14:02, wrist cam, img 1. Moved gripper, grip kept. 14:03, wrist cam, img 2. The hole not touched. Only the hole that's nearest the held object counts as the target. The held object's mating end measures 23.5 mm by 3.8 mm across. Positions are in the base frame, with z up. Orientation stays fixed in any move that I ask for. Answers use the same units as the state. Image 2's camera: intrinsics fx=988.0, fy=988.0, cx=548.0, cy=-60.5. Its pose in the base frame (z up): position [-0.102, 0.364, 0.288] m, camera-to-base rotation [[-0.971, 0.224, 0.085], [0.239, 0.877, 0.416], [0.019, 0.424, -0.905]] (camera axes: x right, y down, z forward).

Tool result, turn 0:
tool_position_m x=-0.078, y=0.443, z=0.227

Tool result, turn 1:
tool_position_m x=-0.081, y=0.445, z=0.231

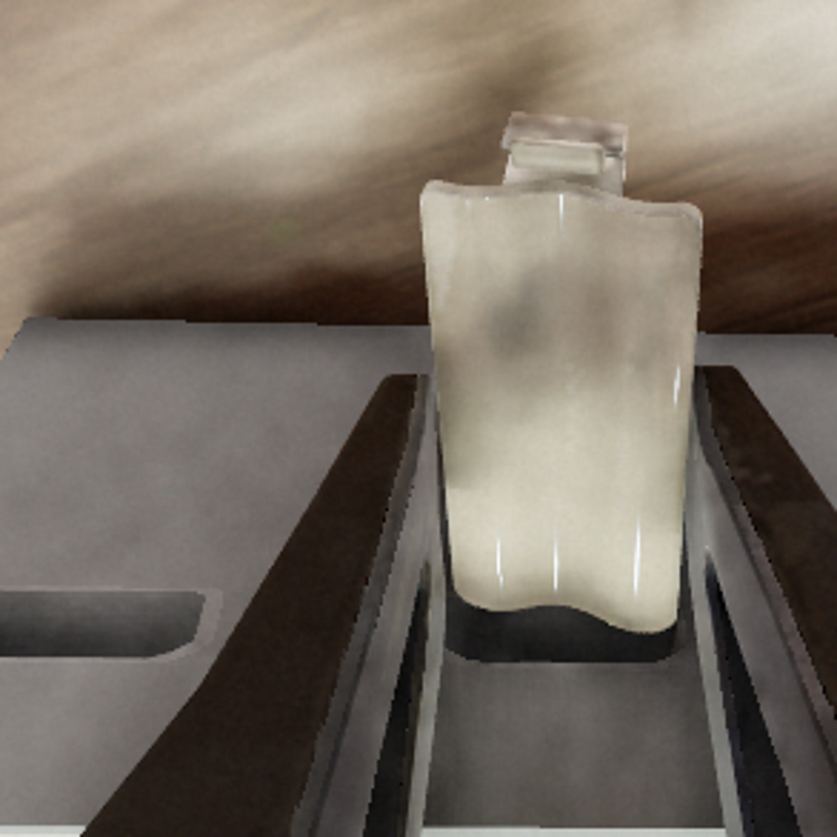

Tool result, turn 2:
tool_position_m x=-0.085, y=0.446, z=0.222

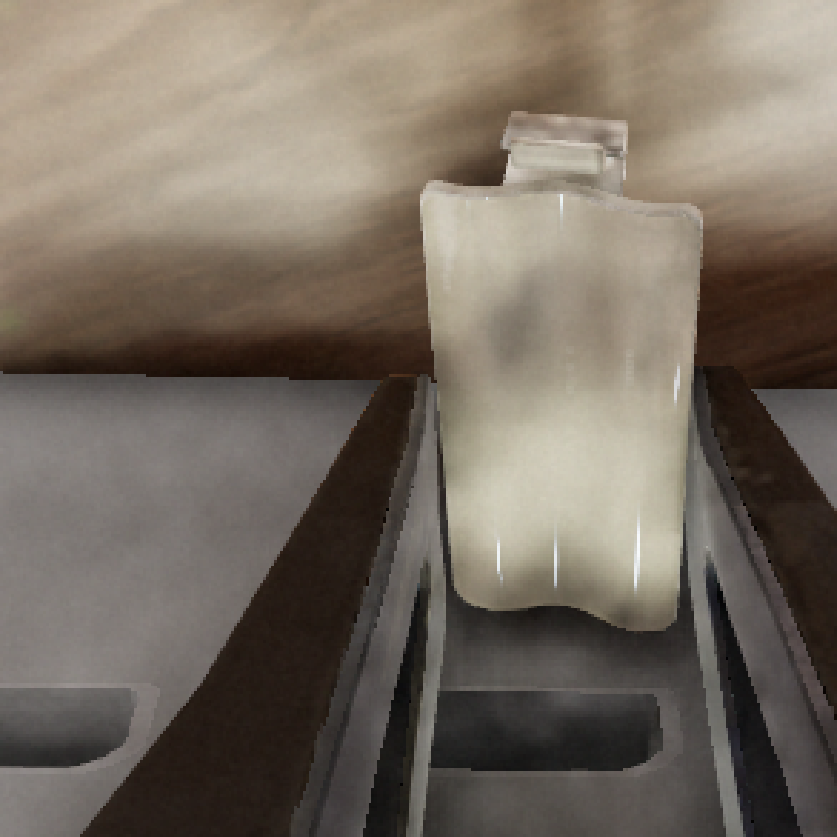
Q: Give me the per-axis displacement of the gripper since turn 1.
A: x=-0.004, y=0.001, z=-0.009
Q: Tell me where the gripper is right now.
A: x=-0.085, y=0.446, z=0.222
